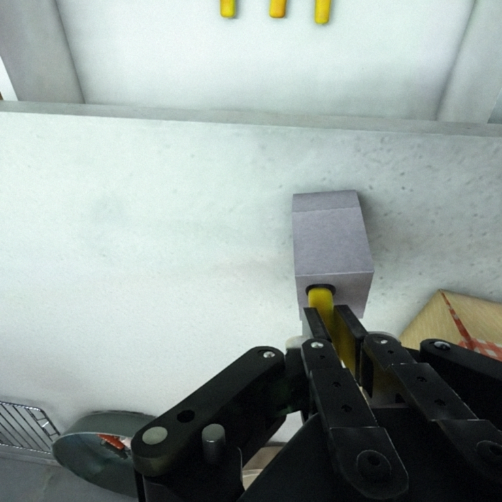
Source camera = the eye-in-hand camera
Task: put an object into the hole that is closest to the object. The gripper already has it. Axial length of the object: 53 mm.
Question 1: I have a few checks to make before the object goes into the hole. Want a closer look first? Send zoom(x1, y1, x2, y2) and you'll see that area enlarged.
zoom(260, 240, 360, 340)
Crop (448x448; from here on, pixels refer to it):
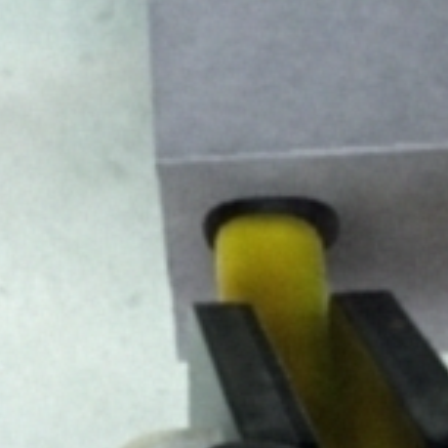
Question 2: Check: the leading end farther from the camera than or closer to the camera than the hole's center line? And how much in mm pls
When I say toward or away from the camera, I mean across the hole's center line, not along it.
2.1 mm closer
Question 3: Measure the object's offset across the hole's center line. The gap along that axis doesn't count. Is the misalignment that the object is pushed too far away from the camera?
No
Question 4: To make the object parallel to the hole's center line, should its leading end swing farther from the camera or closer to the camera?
Farther
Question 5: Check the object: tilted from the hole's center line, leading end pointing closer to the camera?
Yes
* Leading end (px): (266, 225)
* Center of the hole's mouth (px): (270, 230)
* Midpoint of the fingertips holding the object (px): (286, 370)
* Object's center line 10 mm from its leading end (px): (274, 304)
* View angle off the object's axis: 69 degrees
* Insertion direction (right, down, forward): [0.04, -0.80, 0.59]
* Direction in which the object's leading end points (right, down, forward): [0.01, -0.88, 0.48]
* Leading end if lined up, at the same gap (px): (270, 233)
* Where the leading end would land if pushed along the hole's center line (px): (266, 222)
